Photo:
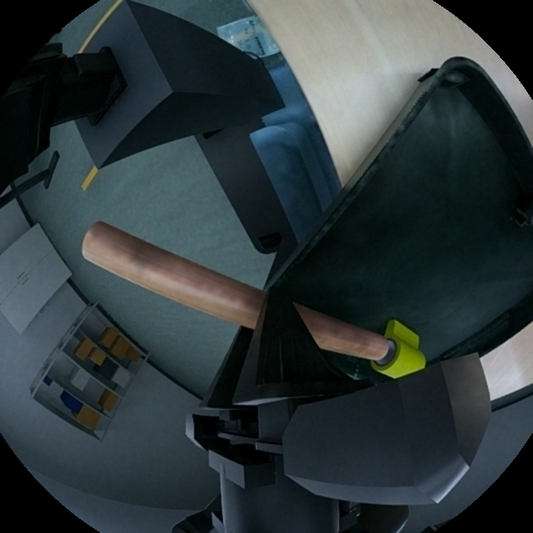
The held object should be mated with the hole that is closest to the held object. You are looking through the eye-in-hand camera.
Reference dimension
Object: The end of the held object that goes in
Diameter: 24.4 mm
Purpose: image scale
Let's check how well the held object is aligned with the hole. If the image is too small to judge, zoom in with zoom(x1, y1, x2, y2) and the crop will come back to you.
zoom(290, 280, 410, 400)
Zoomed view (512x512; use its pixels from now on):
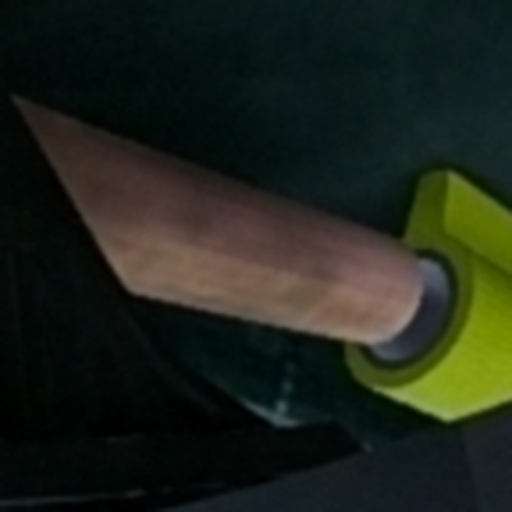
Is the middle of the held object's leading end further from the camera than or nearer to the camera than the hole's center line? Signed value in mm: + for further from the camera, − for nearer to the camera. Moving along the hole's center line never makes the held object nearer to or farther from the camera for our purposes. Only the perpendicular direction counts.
-8.3
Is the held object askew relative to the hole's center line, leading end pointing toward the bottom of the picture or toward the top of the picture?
Up
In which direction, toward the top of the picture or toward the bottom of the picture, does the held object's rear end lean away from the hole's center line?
Down
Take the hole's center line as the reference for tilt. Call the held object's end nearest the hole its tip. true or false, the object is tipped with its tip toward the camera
false
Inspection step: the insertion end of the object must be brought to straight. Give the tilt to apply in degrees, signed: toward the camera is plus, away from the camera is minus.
9°
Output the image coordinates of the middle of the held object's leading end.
(382, 291)
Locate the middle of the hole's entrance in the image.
(405, 308)
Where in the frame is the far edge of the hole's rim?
(375, 292)
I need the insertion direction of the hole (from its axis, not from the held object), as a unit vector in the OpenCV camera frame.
[0.85, 0.51, 0.14]
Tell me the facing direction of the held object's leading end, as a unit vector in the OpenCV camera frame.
[0.87, 0.38, 0.31]
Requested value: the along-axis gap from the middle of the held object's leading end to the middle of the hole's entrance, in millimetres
18.7 mm
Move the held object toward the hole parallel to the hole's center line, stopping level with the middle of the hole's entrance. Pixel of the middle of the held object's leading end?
(429, 316)
